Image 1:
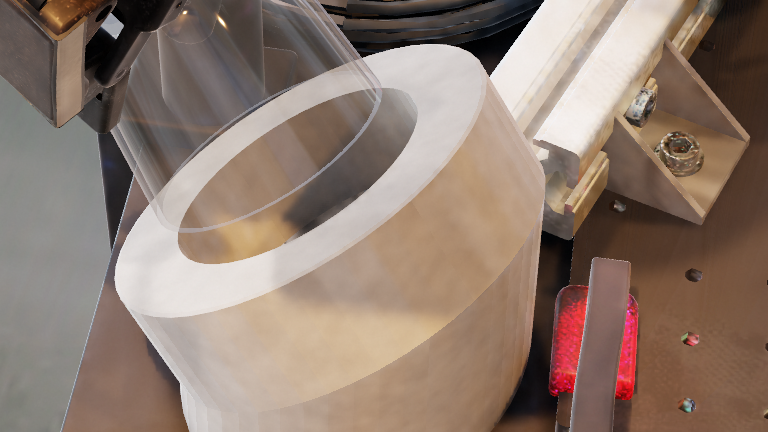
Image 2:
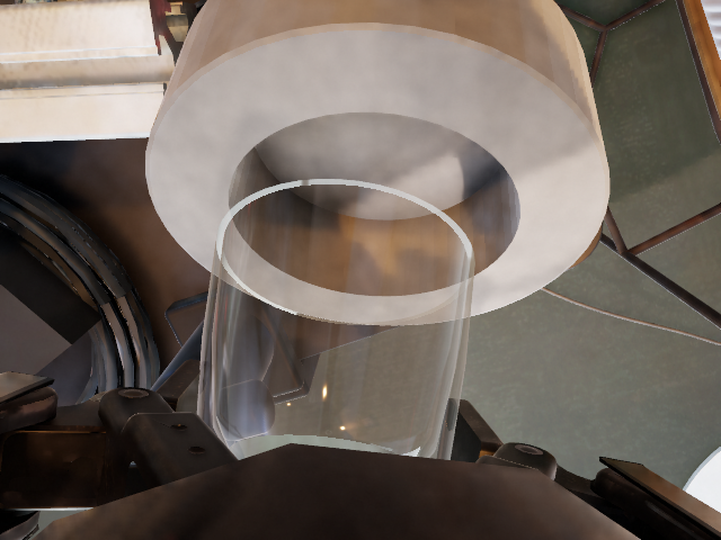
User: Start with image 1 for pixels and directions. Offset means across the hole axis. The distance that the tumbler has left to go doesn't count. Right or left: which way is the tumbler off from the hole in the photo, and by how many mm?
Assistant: Left, 3.0 mm
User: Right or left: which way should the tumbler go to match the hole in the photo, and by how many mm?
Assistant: Right, 3.0 mm
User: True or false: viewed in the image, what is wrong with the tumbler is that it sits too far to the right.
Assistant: False
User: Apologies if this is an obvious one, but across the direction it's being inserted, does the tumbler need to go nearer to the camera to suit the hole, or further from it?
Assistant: nearer
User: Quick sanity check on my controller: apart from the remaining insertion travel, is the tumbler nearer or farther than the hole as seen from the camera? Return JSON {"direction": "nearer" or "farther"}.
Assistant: {"direction": "farther"}
